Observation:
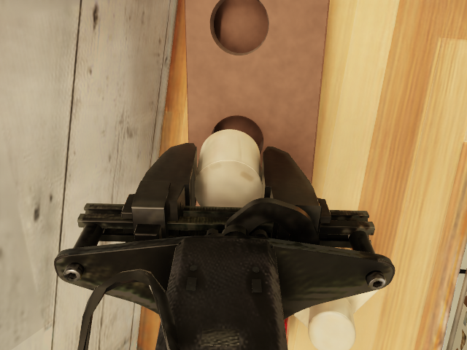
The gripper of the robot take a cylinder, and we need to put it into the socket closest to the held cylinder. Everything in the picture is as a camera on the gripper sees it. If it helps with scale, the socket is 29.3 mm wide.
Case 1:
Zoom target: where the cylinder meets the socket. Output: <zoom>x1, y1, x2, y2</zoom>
<zoom>140, 70, 300, 230</zoom>
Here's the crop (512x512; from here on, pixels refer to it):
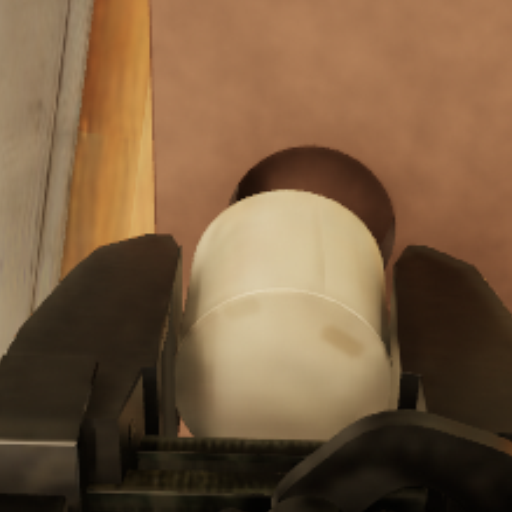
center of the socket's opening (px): (310, 230)
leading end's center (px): (288, 276)
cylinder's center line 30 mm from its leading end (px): (282, 387)
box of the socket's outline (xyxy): [225, 145, 395, 310]
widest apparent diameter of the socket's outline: 170 px
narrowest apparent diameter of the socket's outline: 163 px
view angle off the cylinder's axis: 28°
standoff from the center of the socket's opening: 31 mm
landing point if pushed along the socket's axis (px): (300, 219)

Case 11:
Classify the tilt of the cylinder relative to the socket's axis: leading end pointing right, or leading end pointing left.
left

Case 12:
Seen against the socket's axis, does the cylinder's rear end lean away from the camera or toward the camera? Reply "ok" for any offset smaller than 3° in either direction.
away

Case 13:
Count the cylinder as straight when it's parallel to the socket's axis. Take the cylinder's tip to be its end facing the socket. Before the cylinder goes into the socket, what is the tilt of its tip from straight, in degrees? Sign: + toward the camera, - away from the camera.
+9°

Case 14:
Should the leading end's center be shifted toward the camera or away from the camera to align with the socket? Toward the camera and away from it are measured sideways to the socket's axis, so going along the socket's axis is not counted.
away
